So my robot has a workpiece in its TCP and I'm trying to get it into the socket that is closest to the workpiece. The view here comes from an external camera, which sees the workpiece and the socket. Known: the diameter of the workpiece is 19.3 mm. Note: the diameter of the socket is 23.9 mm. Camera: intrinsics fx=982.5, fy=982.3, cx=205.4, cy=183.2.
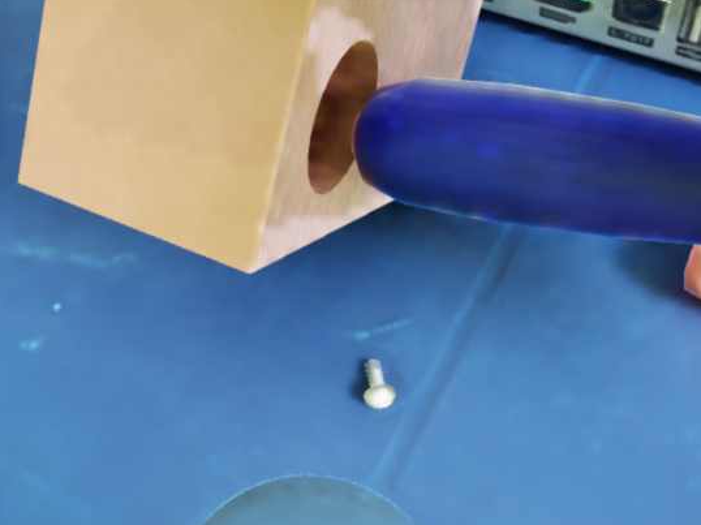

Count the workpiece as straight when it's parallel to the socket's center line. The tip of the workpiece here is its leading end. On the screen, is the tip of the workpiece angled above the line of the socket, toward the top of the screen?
No

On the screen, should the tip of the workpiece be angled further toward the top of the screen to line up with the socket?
Yes

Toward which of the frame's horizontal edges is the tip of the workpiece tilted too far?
Toward the bottom edge

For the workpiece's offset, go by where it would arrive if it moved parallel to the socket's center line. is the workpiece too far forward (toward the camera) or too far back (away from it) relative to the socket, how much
too far back, 2.5 mm

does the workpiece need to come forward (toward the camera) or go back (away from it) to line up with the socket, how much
forward, 2.5 mm

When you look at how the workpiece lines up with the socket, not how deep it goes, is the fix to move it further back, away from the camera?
No

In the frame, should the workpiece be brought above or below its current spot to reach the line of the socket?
Above

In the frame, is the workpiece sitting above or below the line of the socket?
Below

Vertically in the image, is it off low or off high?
Low

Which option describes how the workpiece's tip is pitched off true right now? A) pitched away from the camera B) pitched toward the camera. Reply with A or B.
A

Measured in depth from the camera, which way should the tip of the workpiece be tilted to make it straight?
Toward the camera
